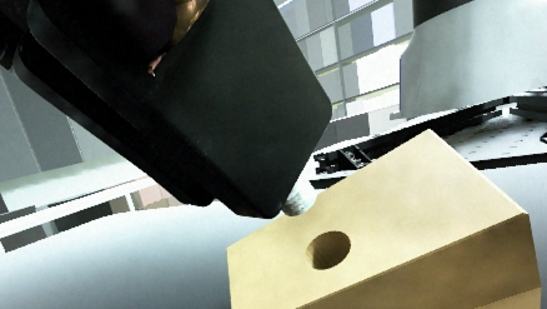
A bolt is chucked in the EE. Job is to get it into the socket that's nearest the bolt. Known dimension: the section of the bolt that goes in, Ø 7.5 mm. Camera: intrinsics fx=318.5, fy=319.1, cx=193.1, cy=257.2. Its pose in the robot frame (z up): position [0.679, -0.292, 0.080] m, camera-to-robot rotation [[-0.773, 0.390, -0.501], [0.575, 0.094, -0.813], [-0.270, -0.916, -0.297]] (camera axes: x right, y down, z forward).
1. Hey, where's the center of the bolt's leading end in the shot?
x=298, y=201
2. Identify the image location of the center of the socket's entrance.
x=326, y=249
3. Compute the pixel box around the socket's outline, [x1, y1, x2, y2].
[304, 230, 350, 269]
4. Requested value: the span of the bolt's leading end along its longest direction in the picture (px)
39 px
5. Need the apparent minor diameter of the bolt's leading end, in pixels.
23 px
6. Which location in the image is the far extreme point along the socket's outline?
x=316, y=236
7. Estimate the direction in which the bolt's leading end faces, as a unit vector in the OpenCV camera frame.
[0.67, 0.50, 0.55]
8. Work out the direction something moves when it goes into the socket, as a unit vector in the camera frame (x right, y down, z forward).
[0.66, 0.53, 0.53]
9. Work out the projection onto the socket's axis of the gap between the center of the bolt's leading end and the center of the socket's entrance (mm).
18 mm
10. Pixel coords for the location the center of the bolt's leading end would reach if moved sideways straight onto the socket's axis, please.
x=289, y=203
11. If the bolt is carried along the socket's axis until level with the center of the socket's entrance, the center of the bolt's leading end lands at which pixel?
x=336, y=248
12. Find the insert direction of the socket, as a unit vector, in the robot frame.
[-0.57, 0.00, -0.82]
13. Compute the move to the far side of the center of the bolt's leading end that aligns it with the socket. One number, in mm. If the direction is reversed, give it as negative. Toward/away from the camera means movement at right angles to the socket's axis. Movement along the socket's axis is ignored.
1
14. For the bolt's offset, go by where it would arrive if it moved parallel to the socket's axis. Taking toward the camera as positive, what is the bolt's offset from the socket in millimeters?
1 mm
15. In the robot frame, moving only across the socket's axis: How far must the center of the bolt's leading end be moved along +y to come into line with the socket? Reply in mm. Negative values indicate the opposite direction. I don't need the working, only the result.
-2
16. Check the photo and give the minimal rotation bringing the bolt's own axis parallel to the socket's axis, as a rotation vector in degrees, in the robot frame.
[1, -2, -1]
